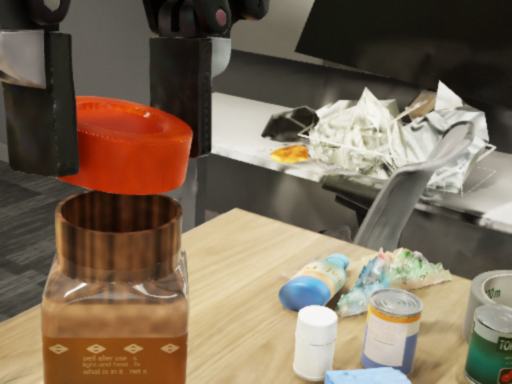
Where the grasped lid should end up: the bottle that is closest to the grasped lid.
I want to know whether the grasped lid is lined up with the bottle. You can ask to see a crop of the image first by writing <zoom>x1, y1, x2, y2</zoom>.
<zoom>0, 30, 280, 310</zoom>
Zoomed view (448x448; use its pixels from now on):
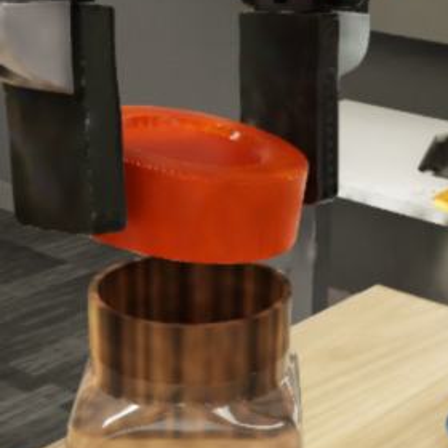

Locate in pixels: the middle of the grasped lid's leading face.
x=177, y=217

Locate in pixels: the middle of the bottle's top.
x=191, y=287

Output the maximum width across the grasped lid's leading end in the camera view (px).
244 px

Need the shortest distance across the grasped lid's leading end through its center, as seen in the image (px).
80 px

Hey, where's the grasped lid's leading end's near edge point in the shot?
x=177, y=262

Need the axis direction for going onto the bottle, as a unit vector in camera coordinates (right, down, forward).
[-0.07, 0.93, 0.35]

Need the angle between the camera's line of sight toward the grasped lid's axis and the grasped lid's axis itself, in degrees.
70 deg

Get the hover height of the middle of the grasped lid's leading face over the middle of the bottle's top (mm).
12.2 mm

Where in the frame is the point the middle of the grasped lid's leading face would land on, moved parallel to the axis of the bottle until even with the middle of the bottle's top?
x=178, y=278

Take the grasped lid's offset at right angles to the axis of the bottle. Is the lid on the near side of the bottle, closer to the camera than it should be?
No

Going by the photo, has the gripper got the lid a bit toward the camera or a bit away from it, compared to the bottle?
A bit away from the camera, 4.6 mm.

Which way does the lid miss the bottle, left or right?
left
